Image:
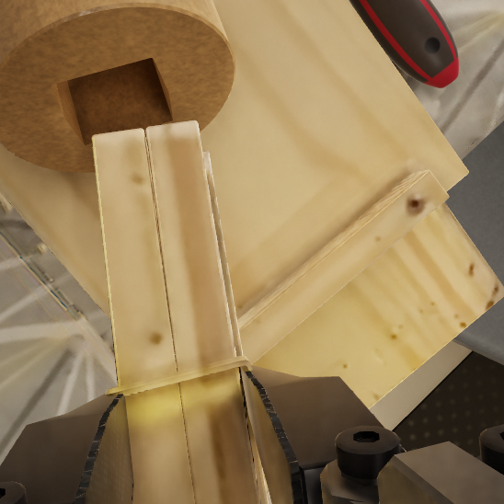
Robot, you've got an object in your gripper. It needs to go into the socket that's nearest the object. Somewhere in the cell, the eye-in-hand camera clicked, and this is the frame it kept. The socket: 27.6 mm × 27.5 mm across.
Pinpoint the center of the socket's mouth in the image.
(117, 104)

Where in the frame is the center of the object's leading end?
(155, 155)

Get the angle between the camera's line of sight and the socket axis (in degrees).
54°

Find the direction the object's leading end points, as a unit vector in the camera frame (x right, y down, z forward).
[-0.15, -0.93, 0.33]

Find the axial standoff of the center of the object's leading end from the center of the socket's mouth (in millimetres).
20.3 mm

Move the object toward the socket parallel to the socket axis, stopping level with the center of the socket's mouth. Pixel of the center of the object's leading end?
(134, 87)

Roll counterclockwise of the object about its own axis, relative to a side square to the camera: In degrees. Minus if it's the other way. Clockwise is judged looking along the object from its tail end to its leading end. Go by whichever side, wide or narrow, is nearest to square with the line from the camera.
+1

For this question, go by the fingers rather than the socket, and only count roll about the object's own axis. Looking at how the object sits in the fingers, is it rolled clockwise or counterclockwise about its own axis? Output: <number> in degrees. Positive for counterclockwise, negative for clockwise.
0

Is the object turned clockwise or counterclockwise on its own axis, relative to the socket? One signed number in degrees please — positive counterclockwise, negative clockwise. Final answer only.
-1

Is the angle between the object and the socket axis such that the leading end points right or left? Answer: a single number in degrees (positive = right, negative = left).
+8

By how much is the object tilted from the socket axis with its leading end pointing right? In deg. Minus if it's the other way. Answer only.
+8

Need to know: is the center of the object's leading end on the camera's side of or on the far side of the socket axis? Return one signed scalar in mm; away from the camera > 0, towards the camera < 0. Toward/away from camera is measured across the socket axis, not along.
-4.7

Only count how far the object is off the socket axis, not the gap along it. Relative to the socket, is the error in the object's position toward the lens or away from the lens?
Toward the lens

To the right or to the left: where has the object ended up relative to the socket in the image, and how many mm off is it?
To the right, 5.3 mm

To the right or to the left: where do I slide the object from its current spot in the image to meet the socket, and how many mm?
To the left, 5.3 mm
